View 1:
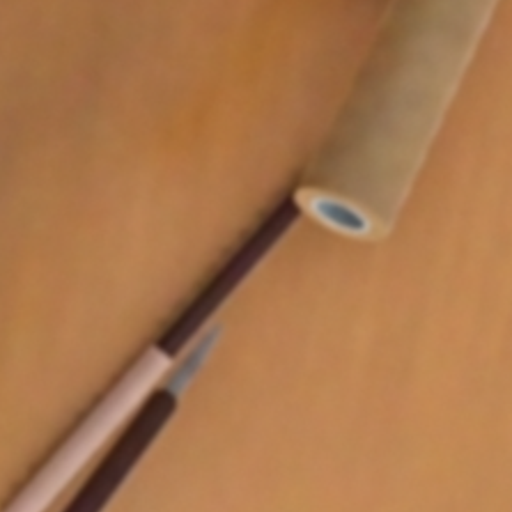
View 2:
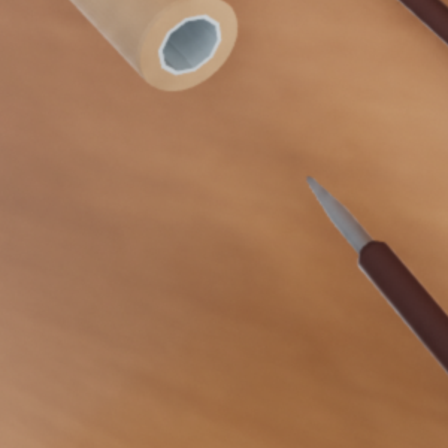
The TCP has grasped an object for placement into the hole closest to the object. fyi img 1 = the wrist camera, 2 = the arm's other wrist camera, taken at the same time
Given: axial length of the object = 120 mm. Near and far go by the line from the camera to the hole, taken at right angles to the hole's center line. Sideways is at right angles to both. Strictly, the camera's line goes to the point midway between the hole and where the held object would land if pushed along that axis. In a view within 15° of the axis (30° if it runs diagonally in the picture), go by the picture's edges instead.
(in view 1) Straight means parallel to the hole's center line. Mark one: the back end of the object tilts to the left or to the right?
left

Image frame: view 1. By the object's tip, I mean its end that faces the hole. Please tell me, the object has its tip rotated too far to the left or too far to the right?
Too far to the right.

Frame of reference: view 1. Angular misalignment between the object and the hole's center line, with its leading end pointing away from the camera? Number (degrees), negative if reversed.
1

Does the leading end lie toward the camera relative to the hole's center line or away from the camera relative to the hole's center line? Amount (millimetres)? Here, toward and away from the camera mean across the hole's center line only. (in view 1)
Away, 1.2 mm

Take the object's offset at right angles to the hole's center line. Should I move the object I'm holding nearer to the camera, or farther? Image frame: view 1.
I should move it nearer.
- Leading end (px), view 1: (222, 322)
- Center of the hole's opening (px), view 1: (340, 215)
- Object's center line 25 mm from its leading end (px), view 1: (99, 487)
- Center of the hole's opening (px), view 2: (190, 45)
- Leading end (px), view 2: (306, 176)
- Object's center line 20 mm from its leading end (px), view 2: (419, 310)
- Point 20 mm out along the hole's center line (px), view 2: (292, 146)
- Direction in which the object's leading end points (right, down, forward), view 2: [-0.64, -0.69, 0.35]
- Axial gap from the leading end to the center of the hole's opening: 19.3 mm
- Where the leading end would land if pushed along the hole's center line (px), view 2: (212, 81)
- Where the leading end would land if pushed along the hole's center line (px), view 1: (287, 193)

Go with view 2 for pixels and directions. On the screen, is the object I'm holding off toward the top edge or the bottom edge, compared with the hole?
bottom

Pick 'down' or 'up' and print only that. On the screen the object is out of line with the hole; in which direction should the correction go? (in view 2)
up
